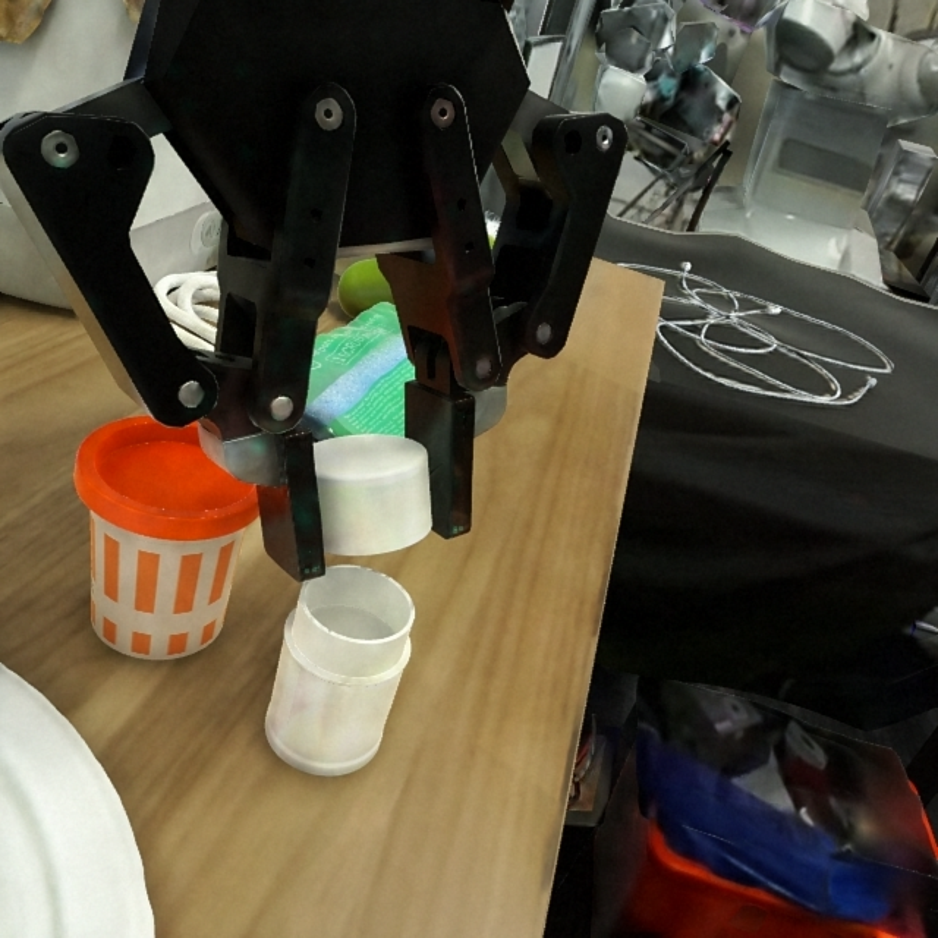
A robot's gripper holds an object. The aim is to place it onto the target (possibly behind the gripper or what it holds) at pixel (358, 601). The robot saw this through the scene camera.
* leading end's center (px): x=366, y=528
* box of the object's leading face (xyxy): [299, 504, 431, 556]
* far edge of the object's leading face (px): x=376, y=504
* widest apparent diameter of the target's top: 116 px
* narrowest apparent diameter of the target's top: 75 px
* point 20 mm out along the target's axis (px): x=374, y=538
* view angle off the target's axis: 51°
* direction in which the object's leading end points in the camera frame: [0.03, 0.94, 0.33]
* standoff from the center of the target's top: 19.0 mm
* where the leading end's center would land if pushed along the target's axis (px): x=351, y=587
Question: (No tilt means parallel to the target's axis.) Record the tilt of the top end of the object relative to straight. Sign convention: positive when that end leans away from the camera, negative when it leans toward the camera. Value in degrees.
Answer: 11°
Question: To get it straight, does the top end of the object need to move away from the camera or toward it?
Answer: Toward
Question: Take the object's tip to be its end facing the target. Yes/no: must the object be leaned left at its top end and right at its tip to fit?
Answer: no
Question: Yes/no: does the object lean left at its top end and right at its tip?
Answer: yes
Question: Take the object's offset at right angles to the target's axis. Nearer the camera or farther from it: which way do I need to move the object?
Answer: Nearer the camera.
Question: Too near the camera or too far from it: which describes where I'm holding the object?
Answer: Too far from it.
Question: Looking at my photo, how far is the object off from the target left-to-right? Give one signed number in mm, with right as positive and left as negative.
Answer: -2.7 mm
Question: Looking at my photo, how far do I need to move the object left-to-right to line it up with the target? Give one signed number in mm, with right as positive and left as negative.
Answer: +2.7 mm
